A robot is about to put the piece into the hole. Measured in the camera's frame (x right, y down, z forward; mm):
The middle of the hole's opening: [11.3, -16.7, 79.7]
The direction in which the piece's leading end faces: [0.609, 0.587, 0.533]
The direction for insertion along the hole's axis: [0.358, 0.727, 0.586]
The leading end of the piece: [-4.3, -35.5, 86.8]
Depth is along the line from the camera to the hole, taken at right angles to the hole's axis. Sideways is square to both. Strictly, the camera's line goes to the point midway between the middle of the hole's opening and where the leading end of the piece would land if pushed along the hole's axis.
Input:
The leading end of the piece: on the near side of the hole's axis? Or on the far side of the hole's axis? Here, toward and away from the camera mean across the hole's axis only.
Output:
far side
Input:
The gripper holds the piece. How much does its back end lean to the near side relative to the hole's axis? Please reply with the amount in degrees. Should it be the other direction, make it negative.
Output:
+1
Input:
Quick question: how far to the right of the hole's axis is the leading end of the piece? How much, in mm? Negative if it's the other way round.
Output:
-9.2
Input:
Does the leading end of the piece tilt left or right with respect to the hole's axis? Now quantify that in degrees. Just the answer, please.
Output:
right, 17°
